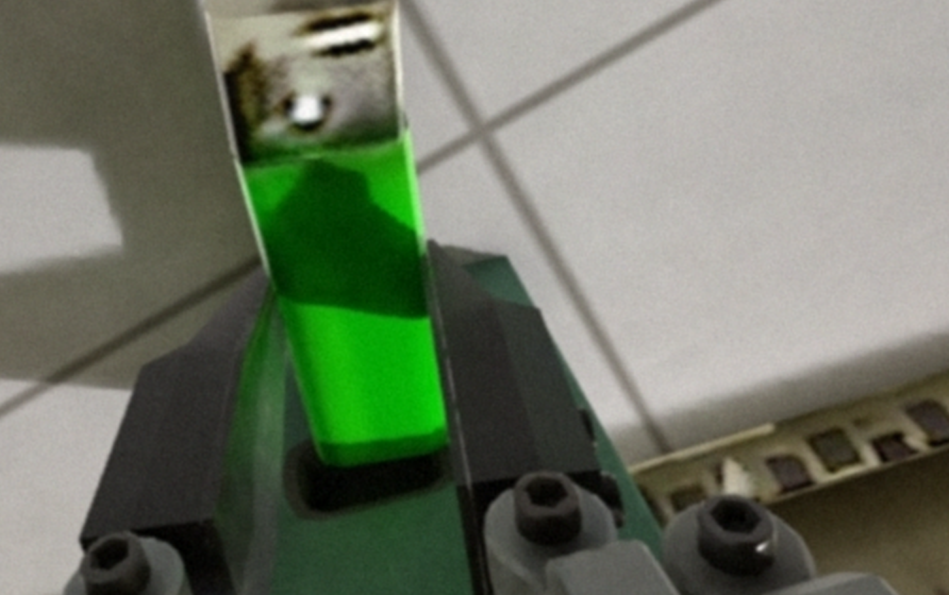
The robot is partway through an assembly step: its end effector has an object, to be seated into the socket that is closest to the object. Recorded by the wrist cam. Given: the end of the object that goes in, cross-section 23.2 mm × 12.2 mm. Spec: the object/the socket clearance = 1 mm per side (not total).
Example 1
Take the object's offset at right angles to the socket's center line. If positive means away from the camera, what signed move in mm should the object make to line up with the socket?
-3.2 mm
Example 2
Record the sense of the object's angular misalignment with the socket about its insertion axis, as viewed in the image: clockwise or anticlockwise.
clockwise
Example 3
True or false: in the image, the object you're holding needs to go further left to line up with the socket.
True
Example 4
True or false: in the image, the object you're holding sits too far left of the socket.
False
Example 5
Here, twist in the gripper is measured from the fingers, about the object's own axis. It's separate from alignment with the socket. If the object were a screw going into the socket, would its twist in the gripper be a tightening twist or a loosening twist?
It would be a loosening twist of 3 degrees.
